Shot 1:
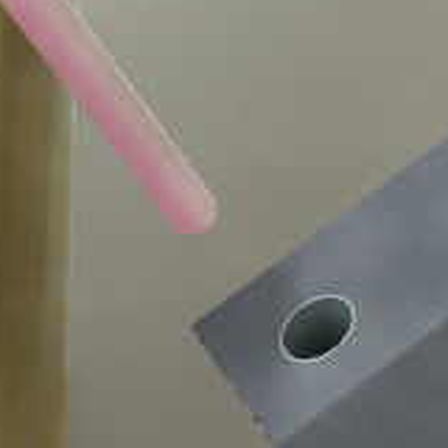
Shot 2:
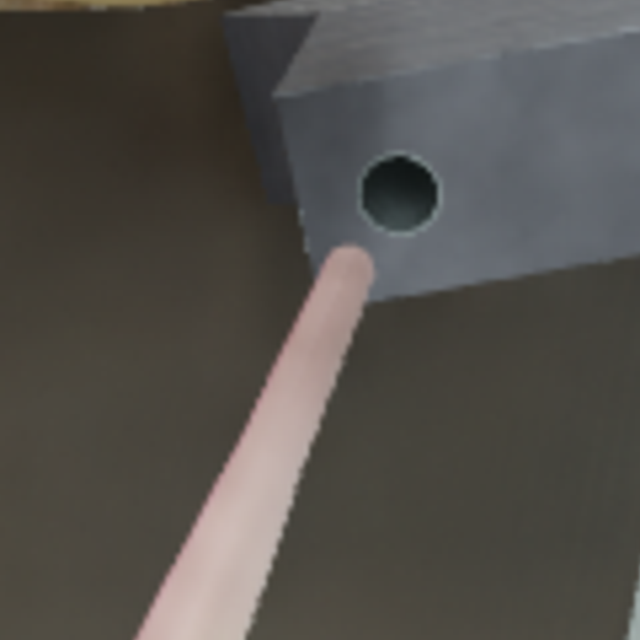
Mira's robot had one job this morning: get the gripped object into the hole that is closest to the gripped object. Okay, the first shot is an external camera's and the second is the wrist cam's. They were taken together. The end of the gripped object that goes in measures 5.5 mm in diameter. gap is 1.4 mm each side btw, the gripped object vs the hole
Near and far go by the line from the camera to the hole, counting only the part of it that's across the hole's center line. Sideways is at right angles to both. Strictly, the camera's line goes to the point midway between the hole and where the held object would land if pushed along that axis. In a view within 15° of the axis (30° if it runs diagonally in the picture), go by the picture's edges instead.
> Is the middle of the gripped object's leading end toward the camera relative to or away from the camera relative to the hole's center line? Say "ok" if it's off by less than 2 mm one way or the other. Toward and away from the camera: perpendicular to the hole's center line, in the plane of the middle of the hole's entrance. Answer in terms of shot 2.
Away
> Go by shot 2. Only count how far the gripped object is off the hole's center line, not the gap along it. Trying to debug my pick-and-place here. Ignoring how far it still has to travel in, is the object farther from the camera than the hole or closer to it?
Farther
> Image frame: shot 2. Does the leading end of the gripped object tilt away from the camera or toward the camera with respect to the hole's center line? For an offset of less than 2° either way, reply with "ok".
ok
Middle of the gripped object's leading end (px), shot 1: (199, 220)
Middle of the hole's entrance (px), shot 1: (317, 328)
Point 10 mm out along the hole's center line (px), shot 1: (274, 272)
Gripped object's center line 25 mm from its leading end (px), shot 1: (85, 68)
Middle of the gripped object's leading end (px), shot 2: (350, 267)
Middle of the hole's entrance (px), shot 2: (399, 194)
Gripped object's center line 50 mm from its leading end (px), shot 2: (289, 410)
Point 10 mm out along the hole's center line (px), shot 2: (389, 218)
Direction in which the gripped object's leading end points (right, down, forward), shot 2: [0.07, -0.27, 0.96]
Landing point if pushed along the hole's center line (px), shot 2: (374, 210)
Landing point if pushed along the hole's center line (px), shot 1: (298, 350)
